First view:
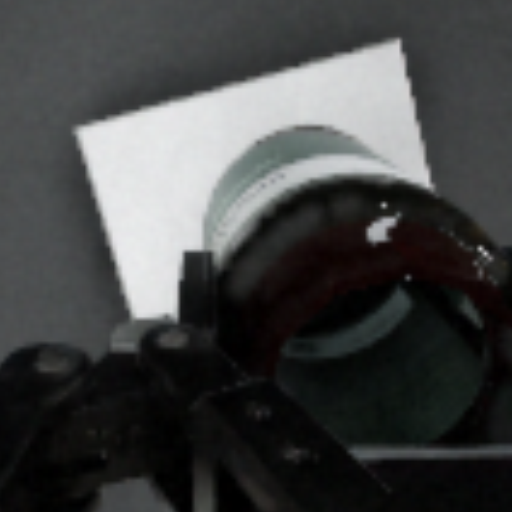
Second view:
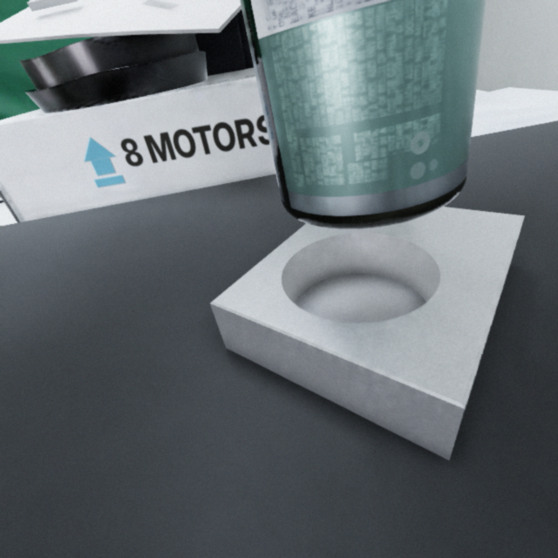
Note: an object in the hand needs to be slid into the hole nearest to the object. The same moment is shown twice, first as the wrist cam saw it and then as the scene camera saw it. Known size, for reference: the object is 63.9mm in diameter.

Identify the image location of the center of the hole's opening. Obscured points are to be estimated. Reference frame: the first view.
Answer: (307, 215)

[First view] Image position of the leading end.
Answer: (303, 229)

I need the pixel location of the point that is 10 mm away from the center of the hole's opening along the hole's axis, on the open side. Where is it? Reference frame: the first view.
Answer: (310, 220)

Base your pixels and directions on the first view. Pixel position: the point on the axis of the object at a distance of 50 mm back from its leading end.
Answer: (331, 280)

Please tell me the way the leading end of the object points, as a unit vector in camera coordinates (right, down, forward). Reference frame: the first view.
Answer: [-0.01, -0.23, 0.97]

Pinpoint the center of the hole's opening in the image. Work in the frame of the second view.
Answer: (356, 269)

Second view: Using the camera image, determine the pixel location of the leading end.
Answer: (367, 194)

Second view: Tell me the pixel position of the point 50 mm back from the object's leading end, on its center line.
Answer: (358, 31)

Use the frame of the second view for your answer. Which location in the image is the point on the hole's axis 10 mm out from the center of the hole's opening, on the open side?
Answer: (355, 249)

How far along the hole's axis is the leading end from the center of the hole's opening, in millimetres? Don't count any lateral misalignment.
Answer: 32 mm

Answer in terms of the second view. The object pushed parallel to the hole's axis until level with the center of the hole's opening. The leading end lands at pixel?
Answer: (367, 265)

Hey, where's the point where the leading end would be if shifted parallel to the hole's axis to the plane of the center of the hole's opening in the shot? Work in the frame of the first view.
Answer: (292, 211)

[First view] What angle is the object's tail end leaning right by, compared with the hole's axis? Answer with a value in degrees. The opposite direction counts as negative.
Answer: 1

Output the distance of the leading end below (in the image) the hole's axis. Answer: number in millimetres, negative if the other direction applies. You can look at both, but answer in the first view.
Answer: -2

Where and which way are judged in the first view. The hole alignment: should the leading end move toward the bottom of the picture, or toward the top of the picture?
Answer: down

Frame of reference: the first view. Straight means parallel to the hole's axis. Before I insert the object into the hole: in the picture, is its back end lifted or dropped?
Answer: Dropped

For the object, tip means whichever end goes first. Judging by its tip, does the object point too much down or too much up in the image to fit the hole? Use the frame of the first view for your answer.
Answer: up
